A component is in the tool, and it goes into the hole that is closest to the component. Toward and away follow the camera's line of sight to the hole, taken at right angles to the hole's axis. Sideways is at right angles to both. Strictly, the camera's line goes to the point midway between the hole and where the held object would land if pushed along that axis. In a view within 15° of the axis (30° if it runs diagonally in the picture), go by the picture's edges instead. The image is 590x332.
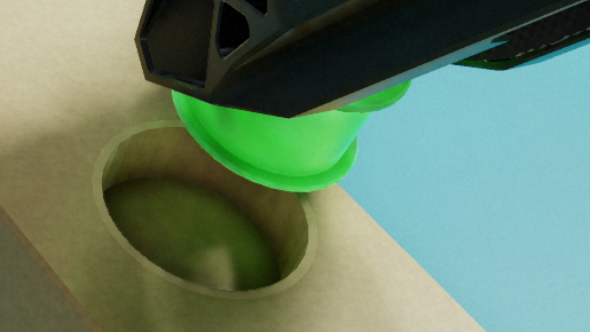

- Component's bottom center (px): (264, 113)
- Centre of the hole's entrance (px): (206, 204)
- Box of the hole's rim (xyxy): [102, 126, 308, 290]

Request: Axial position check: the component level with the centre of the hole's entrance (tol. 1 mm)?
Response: No
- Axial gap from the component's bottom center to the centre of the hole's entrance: 5.6 mm
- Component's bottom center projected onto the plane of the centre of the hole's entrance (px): (249, 143)

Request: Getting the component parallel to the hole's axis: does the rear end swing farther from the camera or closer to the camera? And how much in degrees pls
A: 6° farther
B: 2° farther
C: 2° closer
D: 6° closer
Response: B

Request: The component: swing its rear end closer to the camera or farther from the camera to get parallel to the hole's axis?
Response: Farther

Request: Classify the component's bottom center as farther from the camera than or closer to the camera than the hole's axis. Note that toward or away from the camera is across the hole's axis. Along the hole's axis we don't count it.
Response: Farther
